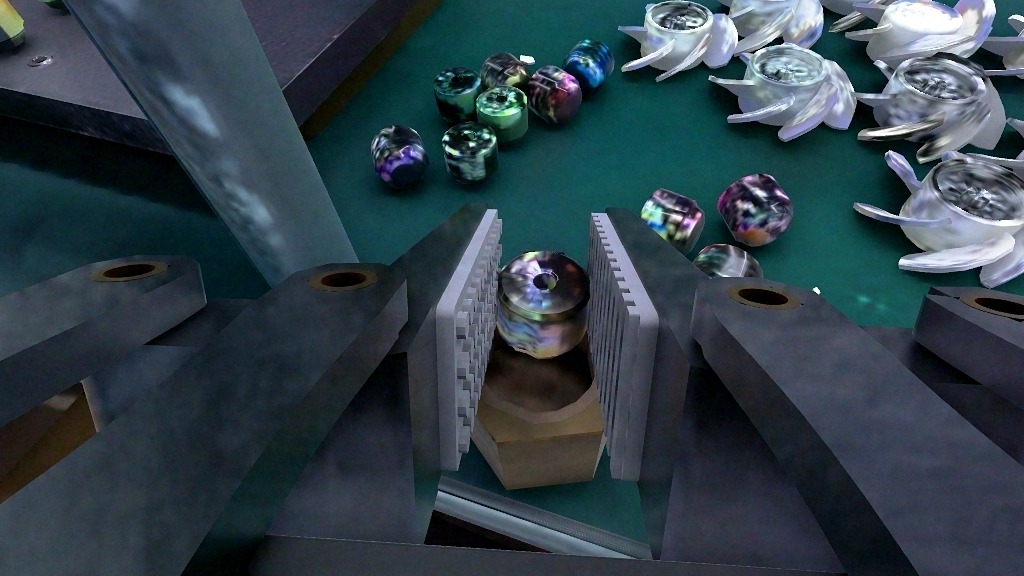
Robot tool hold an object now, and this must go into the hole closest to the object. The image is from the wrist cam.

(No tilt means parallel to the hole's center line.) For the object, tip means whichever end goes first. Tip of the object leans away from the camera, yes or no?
No
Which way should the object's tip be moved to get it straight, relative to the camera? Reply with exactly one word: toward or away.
away
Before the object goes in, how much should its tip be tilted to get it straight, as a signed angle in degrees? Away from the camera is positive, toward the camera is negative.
+6°
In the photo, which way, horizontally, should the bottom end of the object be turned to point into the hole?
Right
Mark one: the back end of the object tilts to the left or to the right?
right
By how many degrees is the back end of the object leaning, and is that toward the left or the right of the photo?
4°, toward the right.
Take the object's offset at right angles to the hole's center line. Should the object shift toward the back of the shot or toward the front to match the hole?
Toward the front
